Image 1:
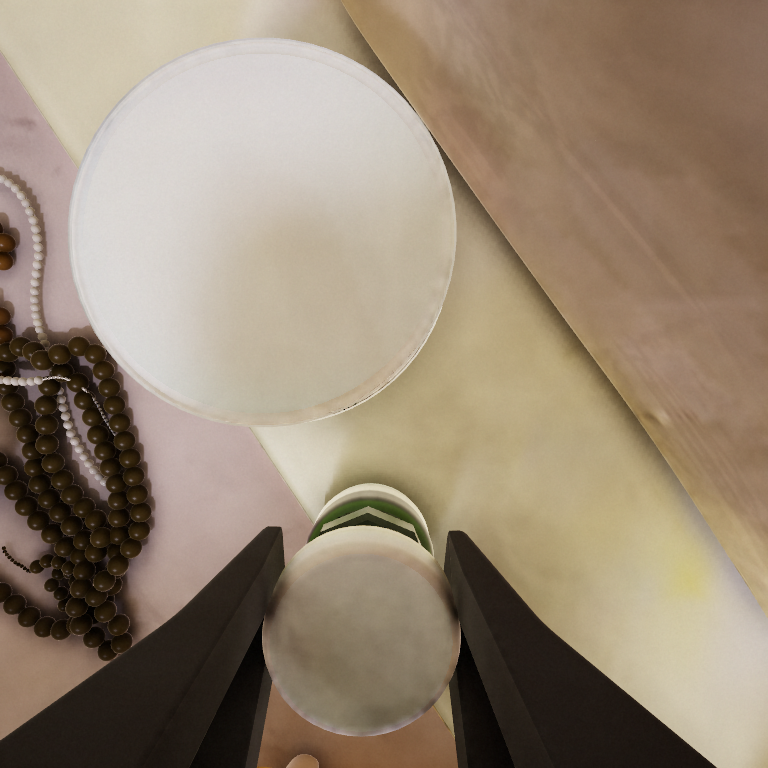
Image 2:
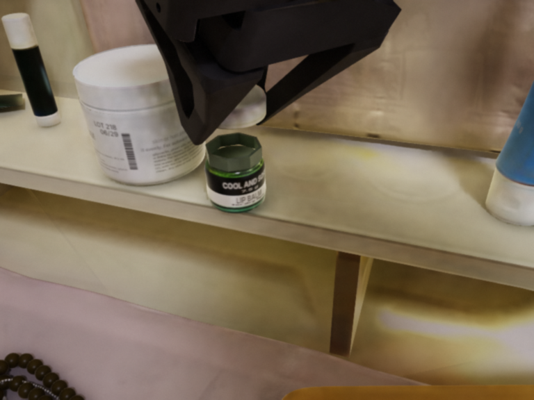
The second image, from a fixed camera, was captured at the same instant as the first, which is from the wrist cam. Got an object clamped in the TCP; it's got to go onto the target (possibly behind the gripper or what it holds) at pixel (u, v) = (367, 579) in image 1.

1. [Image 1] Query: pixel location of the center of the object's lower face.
(363, 616)
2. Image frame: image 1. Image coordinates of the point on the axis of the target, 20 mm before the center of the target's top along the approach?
(363, 620)
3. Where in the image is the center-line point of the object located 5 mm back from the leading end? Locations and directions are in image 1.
(362, 630)
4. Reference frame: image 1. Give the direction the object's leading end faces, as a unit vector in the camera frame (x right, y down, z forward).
[-0.01, -0.07, 1.00]
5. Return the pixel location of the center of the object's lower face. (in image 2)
(230, 112)
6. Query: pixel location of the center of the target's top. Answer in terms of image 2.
(233, 145)
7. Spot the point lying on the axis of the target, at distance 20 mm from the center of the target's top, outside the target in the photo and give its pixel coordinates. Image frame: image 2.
(230, 106)
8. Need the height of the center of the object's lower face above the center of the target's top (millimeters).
17.5
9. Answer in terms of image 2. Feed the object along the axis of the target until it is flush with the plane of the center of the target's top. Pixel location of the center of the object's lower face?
(233, 146)
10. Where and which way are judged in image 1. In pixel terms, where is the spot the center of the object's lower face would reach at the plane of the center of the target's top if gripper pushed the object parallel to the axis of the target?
(366, 580)
